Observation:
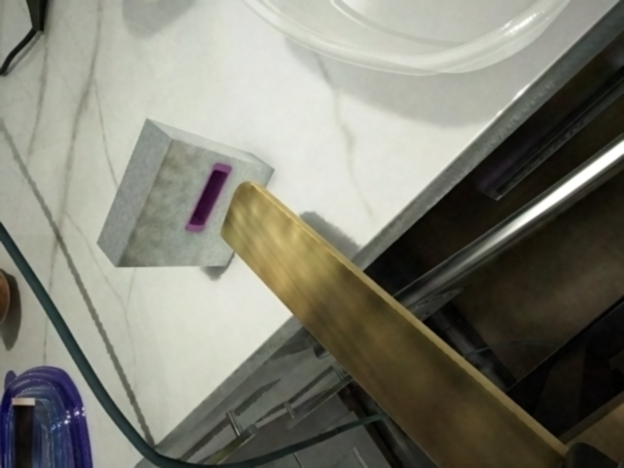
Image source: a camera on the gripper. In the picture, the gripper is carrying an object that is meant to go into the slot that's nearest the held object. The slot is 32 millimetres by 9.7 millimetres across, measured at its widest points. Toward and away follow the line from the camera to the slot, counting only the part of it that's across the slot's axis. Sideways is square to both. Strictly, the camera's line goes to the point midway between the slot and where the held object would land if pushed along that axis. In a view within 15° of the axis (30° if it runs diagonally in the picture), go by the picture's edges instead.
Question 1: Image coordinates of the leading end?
(234, 204)
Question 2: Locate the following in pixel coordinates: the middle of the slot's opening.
(208, 198)
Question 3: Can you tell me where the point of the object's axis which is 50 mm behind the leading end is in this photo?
(293, 264)
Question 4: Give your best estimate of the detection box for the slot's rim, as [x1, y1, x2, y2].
[188, 169, 228, 225]
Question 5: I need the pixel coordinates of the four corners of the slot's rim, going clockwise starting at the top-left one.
(214, 169), (228, 172), (203, 225), (188, 224)
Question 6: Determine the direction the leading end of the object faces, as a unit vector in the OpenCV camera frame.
[-0.55, -0.47, 0.69]
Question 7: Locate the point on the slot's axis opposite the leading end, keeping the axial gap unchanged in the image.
(245, 230)
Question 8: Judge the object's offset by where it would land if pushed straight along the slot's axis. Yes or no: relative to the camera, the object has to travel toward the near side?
No
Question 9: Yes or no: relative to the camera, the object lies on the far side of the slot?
No
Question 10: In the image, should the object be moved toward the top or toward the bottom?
Bottom
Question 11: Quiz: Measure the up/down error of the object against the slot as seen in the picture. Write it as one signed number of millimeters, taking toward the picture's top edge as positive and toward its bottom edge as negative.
+6.0 mm
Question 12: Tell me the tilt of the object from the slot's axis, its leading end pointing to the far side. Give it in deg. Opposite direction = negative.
14
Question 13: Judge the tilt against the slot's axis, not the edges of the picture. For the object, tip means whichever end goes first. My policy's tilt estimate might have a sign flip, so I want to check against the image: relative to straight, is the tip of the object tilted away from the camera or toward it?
The tip is tilted away from the camera.
